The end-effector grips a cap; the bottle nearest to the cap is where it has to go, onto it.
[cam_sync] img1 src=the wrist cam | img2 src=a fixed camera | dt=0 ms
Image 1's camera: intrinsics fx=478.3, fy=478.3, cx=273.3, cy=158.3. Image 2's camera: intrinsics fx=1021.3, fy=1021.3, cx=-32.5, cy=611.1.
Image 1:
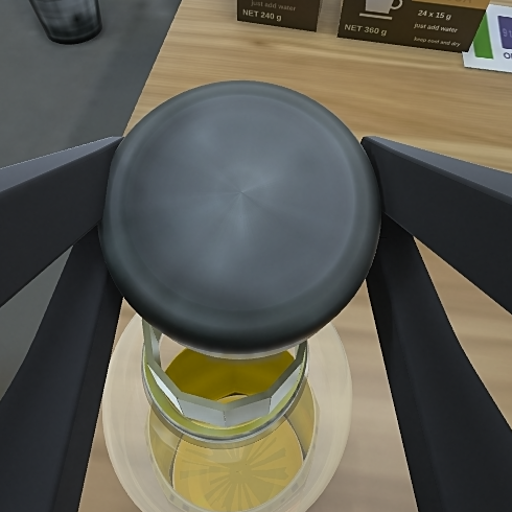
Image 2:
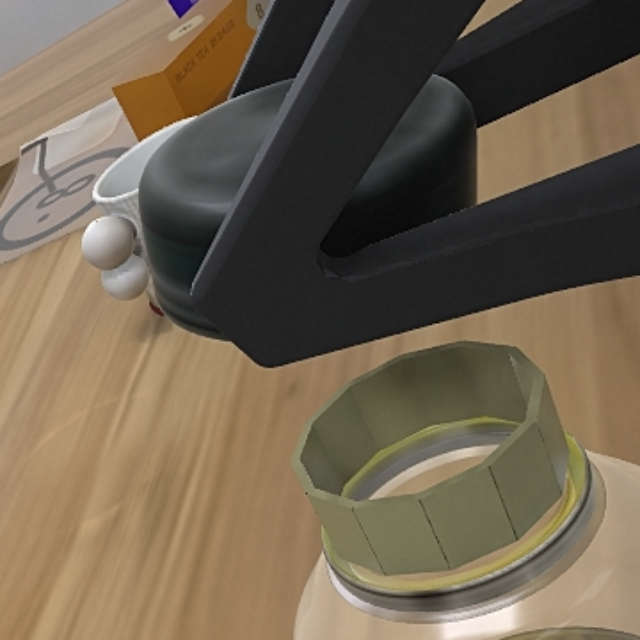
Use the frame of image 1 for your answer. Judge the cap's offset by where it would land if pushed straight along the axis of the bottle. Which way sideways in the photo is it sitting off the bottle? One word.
right
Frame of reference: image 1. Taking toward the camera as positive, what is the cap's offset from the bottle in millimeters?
-4.1 mm
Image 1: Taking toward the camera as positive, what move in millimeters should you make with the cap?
4.1 mm
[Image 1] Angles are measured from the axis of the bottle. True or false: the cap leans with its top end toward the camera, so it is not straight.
True
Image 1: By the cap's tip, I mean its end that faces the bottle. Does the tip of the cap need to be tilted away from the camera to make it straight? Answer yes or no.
no
